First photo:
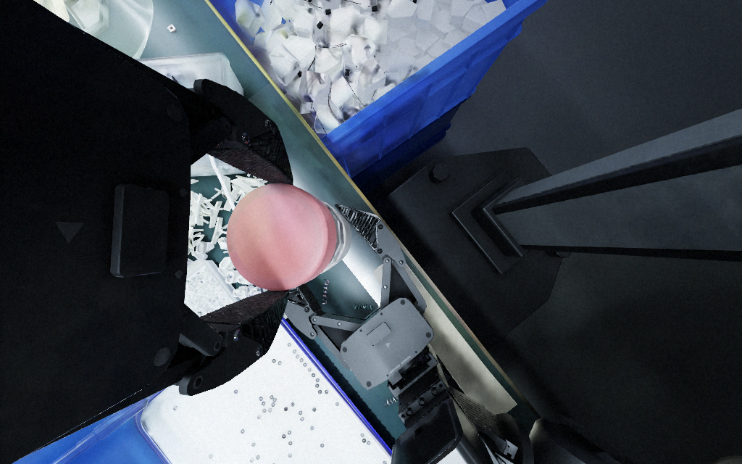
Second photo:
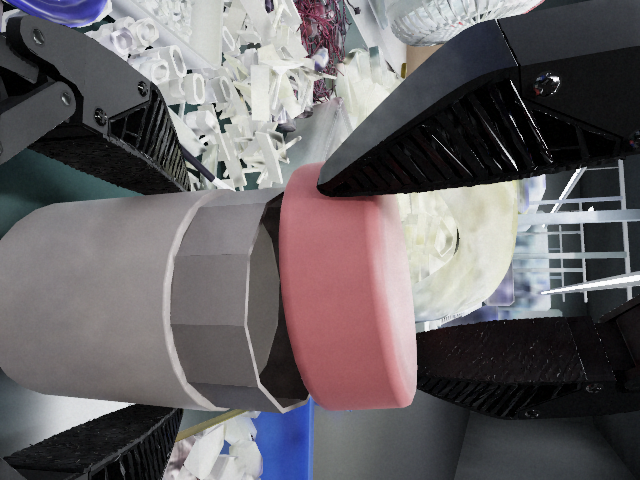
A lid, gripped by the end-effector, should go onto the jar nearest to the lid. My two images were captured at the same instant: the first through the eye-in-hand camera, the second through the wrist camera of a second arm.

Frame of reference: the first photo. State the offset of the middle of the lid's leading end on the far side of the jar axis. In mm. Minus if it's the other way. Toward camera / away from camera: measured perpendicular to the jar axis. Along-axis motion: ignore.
+5.1
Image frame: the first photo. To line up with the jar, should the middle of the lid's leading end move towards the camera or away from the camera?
Towards
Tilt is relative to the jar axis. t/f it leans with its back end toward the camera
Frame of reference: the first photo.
false
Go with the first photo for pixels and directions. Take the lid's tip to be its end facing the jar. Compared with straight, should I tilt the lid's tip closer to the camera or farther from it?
Farther from the camera.
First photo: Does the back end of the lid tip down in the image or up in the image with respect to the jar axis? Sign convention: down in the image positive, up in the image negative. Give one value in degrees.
+1
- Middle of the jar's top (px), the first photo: (299, 236)
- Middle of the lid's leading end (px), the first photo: (290, 236)
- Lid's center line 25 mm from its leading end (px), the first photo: (275, 236)
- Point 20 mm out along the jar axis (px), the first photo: (291, 236)
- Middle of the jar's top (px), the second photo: (299, 297)
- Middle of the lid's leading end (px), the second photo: (320, 284)
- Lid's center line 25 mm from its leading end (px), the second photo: (395, 276)
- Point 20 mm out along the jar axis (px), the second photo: (357, 297)
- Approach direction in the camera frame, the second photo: [-0.94, 0.03, 0.35]
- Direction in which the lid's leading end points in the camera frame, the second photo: [-0.96, 0.14, 0.25]
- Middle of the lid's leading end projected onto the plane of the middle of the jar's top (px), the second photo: (302, 284)
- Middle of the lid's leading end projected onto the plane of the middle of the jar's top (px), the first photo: (293, 237)
